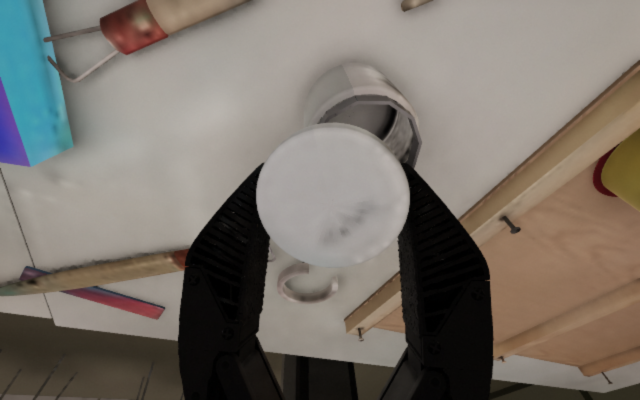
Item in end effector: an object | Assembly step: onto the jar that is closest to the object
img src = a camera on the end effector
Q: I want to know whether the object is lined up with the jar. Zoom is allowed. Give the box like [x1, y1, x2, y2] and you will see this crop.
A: [190, 40, 510, 360]
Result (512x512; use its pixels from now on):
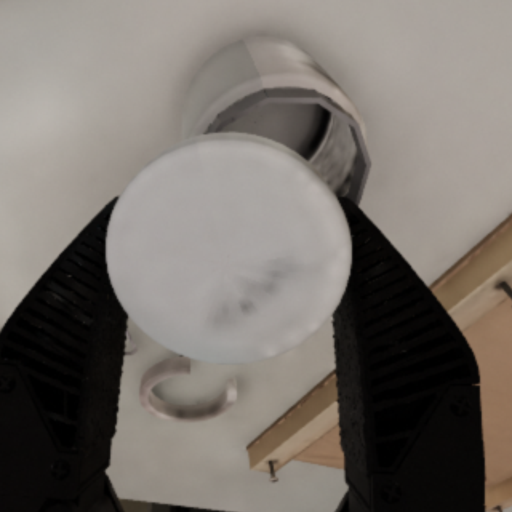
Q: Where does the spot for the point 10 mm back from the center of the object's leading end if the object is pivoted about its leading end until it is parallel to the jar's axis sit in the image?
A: (230, 275)
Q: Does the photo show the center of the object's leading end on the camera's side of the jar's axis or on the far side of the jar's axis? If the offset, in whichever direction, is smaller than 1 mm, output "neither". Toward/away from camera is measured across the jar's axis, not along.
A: neither
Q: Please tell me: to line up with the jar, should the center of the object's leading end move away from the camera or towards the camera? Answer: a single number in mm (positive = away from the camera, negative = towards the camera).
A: -1
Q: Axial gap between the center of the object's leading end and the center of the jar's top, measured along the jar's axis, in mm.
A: 23 mm
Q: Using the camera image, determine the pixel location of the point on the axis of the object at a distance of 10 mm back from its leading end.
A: (225, 265)
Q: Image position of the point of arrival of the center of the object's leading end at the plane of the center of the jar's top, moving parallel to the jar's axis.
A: (221, 202)
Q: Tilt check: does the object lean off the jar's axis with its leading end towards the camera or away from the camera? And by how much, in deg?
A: away, 17°
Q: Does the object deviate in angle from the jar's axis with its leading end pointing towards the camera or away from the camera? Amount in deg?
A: away, 17°
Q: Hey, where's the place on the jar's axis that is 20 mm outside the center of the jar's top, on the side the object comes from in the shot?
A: (294, 225)
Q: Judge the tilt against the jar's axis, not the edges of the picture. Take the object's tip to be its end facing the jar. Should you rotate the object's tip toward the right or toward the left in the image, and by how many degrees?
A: Toward the left, 3°
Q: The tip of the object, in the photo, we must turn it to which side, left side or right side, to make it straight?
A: left
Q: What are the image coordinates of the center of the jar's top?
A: (280, 185)
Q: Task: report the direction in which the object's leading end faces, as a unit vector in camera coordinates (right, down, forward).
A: [0.09, -0.41, 0.91]
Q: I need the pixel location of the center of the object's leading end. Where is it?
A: (227, 249)
